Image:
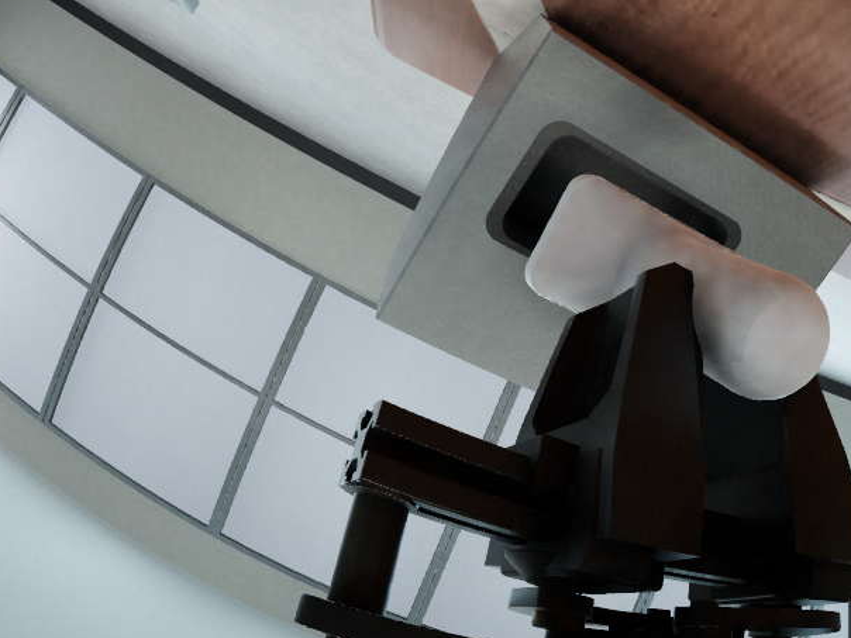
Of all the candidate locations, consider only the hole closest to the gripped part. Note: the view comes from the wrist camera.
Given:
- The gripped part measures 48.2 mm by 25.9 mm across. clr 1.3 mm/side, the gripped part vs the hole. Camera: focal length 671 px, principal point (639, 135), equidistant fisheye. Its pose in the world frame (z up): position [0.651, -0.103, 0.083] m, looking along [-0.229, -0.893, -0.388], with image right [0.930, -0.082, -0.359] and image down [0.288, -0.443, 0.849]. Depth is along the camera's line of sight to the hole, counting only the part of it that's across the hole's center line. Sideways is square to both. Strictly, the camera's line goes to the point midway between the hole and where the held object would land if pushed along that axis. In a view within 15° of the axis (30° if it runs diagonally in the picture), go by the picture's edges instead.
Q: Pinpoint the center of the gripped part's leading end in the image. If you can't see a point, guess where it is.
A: (643, 273)

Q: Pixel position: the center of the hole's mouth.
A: (619, 231)

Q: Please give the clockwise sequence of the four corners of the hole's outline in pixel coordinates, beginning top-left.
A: (560, 127), (735, 230), (670, 319), (494, 231)

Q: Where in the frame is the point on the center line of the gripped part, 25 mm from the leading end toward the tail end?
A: (700, 302)

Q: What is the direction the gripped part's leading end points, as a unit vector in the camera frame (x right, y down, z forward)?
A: [-0.40, -0.03, 0.92]

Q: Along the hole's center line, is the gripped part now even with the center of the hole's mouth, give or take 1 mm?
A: No

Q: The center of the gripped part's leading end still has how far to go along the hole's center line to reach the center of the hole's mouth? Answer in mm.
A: 19 mm

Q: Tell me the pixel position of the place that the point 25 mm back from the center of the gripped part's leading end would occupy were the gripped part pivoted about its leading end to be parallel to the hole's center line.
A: (675, 336)

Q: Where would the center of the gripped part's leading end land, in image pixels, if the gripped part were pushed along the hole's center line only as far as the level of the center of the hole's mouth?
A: (624, 236)

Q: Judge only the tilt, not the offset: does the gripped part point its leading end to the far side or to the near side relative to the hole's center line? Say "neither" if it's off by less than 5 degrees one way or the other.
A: Far side

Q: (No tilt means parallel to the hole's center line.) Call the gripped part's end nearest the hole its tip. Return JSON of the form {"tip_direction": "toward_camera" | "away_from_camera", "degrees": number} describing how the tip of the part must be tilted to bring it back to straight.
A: {"tip_direction": "toward_camera", "degrees": 8}

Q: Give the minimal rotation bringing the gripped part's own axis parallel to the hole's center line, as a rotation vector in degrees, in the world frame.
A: [14, -11, 1]

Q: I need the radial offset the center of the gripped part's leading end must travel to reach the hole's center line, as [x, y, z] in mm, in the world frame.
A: [-1.4, 1.3, -0.4]

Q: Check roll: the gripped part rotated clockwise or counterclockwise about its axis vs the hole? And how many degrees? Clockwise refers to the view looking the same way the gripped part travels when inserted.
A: 0 degrees

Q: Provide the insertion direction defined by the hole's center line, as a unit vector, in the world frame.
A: [-0.50, -0.70, -0.51]

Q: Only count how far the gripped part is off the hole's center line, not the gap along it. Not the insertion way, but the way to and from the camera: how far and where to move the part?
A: 2 mm closer to the camera

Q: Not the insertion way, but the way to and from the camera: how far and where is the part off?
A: 2 mm too far from the camera
